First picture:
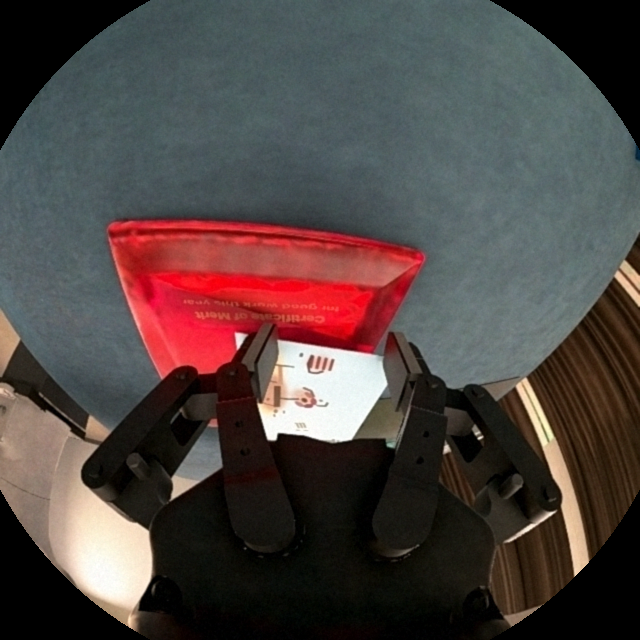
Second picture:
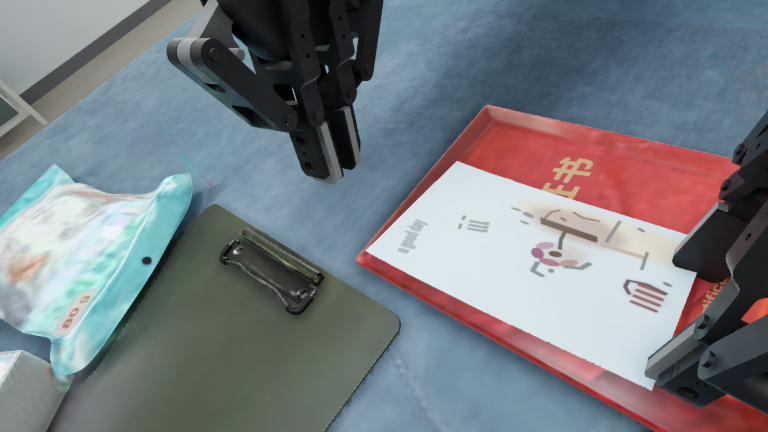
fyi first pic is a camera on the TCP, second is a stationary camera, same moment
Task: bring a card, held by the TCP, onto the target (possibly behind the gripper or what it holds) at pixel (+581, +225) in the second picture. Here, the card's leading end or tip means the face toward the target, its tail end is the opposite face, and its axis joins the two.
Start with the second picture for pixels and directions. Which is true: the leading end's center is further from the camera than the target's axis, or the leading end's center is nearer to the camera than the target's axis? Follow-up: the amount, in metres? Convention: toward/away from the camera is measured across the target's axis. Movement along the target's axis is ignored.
nearer, 0.033 m
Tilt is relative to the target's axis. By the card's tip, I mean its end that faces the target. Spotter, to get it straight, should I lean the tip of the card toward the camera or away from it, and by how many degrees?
Away from the camera, 9.8°
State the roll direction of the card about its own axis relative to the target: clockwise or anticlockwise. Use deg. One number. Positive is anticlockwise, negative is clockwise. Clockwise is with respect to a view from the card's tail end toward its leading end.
+4.3
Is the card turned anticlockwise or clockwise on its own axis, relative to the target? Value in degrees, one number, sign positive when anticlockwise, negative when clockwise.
+4.3
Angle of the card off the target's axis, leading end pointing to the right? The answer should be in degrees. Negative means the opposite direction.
-8.1
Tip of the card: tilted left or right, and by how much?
Left by 8.1°
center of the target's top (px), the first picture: (259, 382)
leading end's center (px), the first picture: (309, 396)
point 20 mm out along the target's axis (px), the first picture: (259, 407)
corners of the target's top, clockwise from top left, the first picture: (135, 265), (394, 283), (316, 426), (199, 424)
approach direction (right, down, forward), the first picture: [-0.14, -0.72, 0.68]
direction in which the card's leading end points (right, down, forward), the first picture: [0.07, -0.66, 0.75]
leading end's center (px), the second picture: (561, 262)
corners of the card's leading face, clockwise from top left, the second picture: (506, 181), (709, 242), (650, 392), (420, 281)
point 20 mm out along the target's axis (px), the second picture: (580, 202)
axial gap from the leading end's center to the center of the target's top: 0.015 m
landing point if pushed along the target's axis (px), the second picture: (563, 277)
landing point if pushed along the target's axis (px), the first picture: (306, 378)
